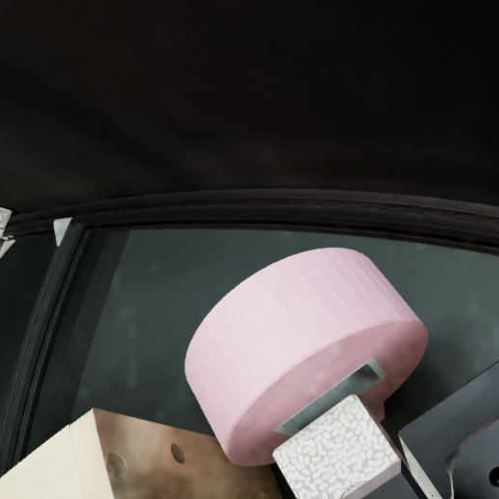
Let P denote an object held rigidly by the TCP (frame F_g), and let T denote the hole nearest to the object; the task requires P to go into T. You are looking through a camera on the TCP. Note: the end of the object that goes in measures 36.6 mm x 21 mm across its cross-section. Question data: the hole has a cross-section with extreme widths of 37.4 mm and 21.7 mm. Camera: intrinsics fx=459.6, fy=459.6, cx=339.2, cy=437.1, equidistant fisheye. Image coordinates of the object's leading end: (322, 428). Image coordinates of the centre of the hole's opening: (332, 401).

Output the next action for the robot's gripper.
Tilt the object's rear end 5 degrees away from the viewer, pivoting on its leading end. Move the object 8.7 mm to the right and 3.6 mm toward the viewer. Then slide it straight in.
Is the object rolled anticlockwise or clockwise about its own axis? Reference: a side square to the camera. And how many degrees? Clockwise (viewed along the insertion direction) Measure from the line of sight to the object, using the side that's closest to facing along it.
Anticlockwise, 10 degrees
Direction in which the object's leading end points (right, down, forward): [-0.50, -0.79, 0.35]
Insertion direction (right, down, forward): [-0.52, -0.81, 0.26]
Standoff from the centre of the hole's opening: 5.4 mm
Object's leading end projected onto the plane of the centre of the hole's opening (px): (314, 417)
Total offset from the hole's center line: 9.4 mm
